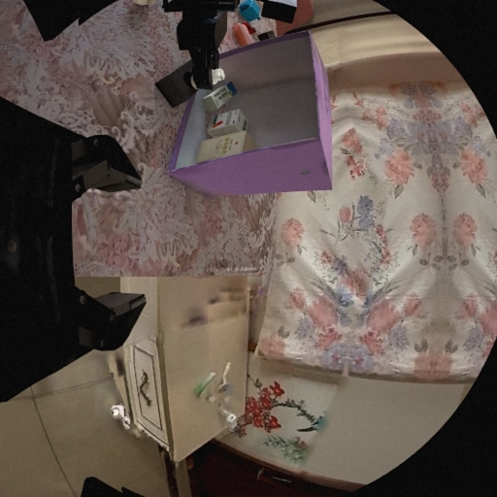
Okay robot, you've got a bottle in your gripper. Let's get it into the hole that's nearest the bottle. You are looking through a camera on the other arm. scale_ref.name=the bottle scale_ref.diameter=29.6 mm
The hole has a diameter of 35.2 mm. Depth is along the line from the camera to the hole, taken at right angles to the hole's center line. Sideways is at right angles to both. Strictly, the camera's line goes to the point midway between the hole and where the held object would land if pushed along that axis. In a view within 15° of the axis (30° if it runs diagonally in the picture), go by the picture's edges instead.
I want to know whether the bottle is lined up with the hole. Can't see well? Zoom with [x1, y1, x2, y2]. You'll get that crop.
[150, 30, 250, 130]
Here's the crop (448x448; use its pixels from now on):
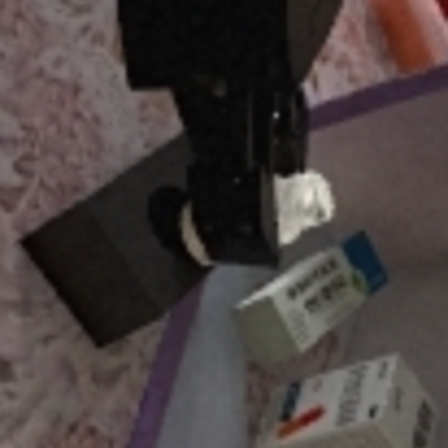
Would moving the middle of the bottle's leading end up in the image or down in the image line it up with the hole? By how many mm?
up, 8.7 mm
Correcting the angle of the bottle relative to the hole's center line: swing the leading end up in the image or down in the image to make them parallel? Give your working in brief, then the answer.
Leading end at (199, 234)
50 mm back along its center line: (308, 199)
If it were straight, that would be at (297, 186)
The difference has a component of 15.9 px down in the image
At about 2.45 px/mm, that's 15.9 / 2.45 = 6.5 mm
Its tail end leans asin(6.5 / 50) = 7° that way, so its leading end points up in the image
=> down
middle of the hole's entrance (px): (178, 222)
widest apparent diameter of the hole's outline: 82 px
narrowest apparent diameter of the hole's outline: 52 px
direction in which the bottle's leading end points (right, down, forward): [-0.91, -0.04, 0.40]
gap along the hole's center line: 3.4 mm
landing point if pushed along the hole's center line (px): (193, 237)
